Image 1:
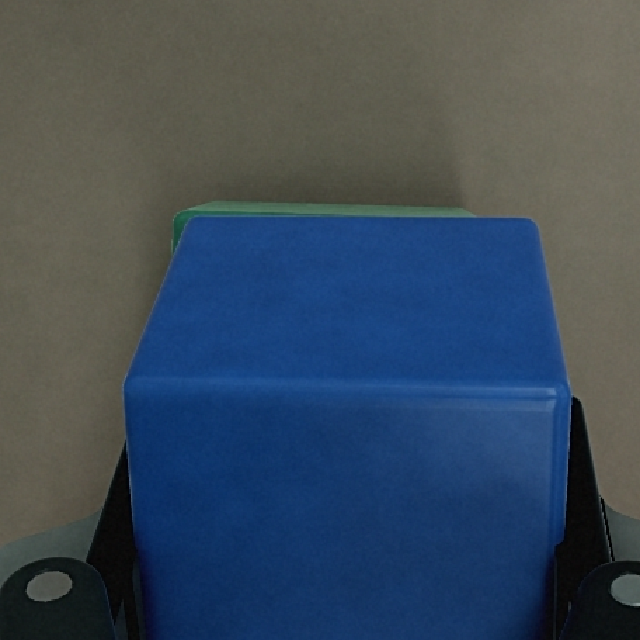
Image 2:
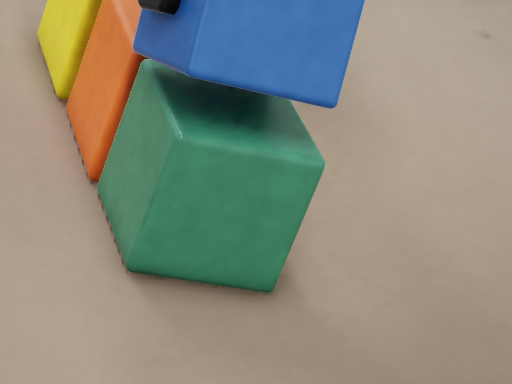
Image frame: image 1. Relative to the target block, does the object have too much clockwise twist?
No.

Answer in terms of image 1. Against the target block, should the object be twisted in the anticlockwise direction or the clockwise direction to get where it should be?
clockwise

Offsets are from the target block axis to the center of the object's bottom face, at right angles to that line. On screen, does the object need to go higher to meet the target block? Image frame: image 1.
No

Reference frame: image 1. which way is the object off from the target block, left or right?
right

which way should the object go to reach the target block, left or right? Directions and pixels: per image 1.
left

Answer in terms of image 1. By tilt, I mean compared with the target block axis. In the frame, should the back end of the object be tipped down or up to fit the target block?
up

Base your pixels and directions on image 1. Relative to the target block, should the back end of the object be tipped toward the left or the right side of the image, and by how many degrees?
Toward the right side, 2 degrees

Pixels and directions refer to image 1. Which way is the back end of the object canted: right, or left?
It's canted left.
